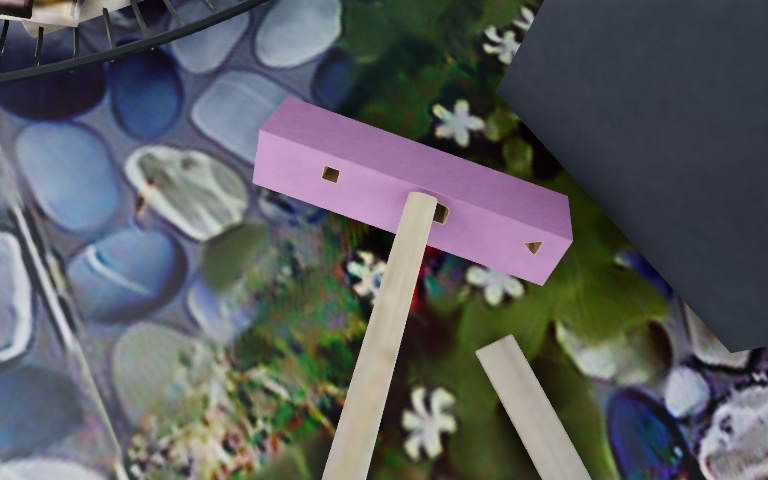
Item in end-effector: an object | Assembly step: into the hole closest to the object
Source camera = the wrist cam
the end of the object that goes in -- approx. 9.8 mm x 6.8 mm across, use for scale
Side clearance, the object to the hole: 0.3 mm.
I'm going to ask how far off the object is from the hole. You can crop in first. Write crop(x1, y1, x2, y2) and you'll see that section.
crop(340, 120, 500, 280)
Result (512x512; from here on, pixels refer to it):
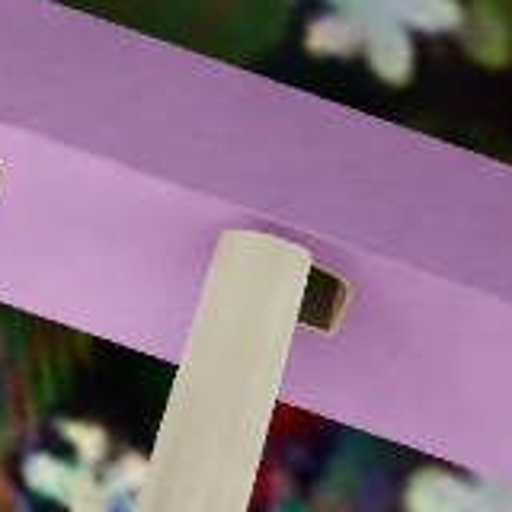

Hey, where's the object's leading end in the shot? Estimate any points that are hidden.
(264, 252)

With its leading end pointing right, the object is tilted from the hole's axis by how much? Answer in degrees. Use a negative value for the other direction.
+0.5

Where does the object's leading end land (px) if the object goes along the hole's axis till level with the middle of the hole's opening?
(267, 241)

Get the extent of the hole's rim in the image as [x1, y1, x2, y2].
[241, 254, 347, 330]

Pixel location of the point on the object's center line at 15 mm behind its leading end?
(235, 359)

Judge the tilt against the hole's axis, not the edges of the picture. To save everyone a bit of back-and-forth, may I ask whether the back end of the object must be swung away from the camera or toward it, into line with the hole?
Toward

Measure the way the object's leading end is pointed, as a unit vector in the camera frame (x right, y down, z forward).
[0.24, -0.75, 0.62]

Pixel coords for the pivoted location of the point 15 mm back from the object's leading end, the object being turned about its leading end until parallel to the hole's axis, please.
(241, 336)

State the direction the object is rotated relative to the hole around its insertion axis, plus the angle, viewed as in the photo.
counterclockwise, 6.0°

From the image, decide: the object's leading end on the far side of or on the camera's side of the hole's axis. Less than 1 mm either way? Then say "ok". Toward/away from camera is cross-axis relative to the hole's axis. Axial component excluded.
camera's side

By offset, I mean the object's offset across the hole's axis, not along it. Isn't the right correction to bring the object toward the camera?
No
